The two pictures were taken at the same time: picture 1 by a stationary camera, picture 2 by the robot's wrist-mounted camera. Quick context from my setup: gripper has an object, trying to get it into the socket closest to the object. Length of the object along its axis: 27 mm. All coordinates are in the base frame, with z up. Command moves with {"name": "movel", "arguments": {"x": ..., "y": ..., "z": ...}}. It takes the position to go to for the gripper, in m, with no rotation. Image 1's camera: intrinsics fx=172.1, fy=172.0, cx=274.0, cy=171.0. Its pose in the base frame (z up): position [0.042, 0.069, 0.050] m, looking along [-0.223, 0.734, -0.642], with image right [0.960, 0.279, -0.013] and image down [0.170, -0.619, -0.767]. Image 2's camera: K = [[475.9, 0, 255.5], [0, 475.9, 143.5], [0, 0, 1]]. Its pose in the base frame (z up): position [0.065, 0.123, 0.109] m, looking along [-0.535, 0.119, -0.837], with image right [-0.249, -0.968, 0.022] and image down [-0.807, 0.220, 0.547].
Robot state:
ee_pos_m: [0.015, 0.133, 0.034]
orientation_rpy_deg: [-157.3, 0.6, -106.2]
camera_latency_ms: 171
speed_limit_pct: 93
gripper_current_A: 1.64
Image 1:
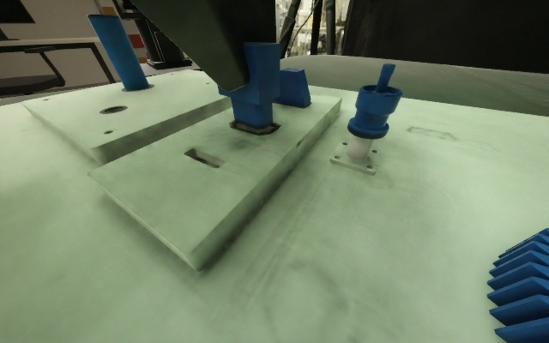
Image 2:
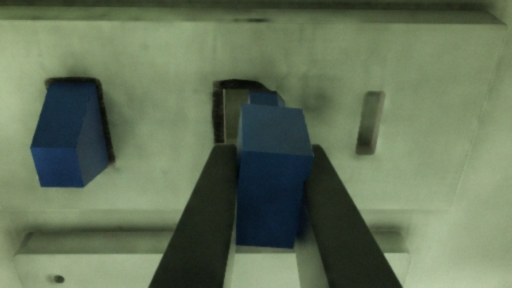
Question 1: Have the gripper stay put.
{"name": "movel", "arguments": {"x": 0.015, "y": 0.133, "z": 0.034}}

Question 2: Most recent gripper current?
1.64 A
